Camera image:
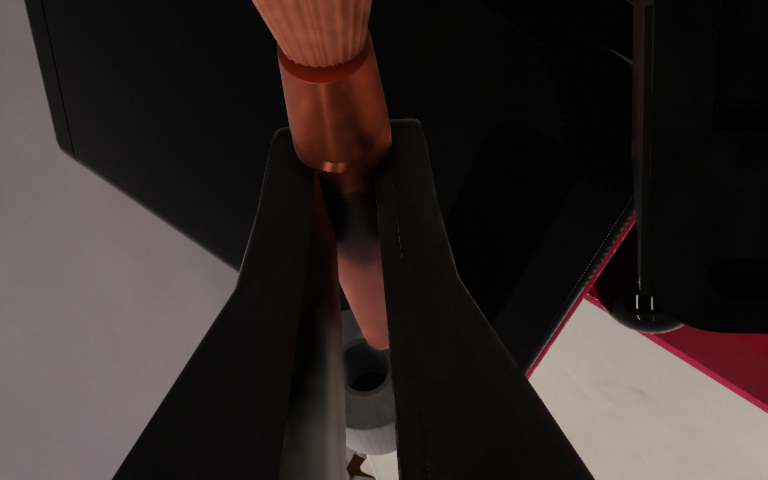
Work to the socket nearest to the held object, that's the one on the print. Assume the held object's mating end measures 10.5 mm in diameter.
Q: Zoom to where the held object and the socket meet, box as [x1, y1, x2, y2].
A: [320, 240, 520, 440]
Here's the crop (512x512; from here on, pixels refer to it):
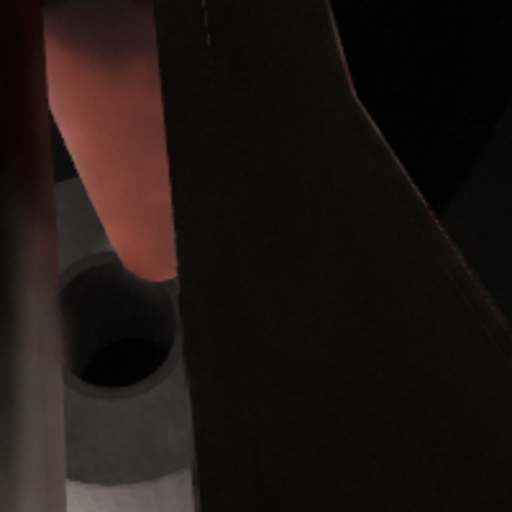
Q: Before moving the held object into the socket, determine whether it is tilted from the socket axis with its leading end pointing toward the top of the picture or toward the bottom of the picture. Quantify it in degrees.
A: Down, 5°
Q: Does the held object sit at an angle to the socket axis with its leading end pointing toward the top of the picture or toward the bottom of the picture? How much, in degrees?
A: Down, 5°
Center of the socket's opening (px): (113, 324)
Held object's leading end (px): (158, 247)
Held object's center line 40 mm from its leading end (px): (119, 40)
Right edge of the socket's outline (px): (176, 324)
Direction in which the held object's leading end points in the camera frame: [0.06, 0.42, 0.90]
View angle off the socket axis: 12°
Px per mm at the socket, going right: 11.0
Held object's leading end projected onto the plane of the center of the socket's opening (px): (170, 317)
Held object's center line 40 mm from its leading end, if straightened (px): (132, 96)
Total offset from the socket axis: 5.2 mm
